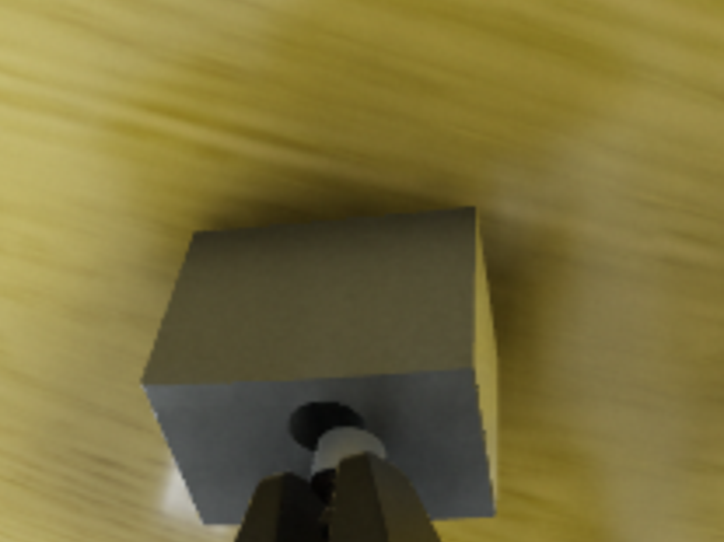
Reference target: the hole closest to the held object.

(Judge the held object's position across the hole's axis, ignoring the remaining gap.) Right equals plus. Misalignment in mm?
3.4 mm

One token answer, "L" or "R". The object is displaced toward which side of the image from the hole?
R

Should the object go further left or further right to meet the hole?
left
